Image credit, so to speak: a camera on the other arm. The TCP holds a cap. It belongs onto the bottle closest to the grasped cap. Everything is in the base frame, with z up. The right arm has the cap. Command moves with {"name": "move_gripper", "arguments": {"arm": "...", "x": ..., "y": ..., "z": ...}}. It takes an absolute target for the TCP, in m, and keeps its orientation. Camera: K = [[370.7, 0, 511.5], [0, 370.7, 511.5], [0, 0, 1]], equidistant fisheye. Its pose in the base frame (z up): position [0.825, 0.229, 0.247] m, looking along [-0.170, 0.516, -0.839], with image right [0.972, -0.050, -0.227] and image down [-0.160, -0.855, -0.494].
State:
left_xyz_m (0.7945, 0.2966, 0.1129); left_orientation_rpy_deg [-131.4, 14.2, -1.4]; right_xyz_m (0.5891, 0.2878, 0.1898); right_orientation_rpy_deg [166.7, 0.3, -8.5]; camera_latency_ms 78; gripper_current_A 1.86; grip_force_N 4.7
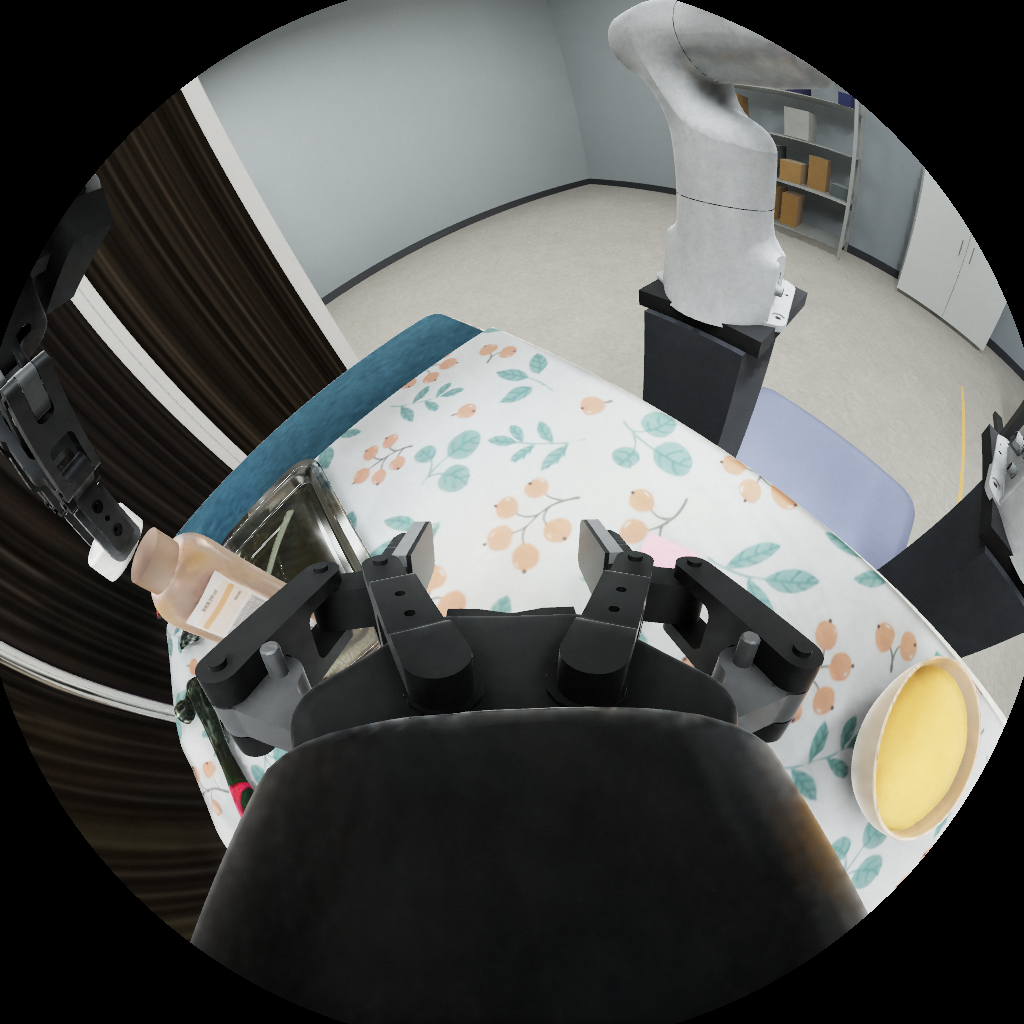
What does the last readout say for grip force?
4.7 N
